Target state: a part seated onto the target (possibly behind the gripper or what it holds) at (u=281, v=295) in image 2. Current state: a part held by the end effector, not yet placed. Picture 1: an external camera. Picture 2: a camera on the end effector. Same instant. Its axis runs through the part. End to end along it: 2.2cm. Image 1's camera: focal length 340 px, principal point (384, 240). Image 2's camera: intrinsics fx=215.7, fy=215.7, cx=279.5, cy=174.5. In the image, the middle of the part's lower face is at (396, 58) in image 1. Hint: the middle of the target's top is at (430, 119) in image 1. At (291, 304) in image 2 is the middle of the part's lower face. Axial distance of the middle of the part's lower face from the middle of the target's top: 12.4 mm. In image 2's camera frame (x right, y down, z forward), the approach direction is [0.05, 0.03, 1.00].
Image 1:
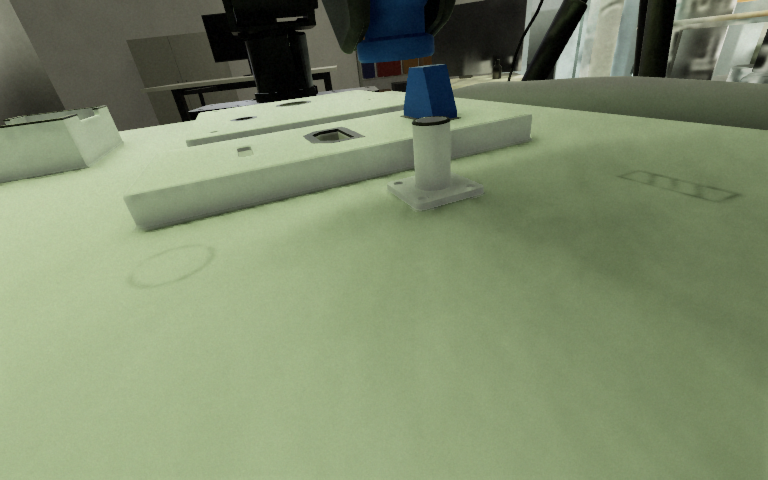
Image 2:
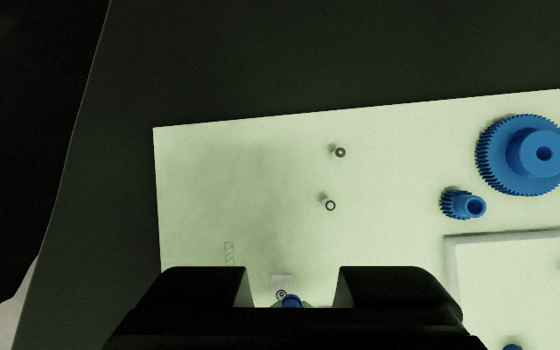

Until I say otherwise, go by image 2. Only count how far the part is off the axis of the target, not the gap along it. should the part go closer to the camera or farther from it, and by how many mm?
farther from the camera, 1 mm

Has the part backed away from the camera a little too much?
No

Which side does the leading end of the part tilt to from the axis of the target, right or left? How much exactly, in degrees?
0.3 degrees left

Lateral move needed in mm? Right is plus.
-7 mm

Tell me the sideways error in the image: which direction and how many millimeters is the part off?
Right, 7 mm

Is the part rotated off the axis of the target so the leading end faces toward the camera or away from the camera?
Away
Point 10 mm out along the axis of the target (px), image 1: (429, 68)
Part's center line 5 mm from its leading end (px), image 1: (394, 28)
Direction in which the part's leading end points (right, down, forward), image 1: [0.10, 0.86, 0.50]
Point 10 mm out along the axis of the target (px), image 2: (280, 303)
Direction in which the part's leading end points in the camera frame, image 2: [0.04, 0.06, 1.00]
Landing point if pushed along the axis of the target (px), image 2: (291, 295)
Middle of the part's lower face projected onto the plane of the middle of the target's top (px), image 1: (401, 124)
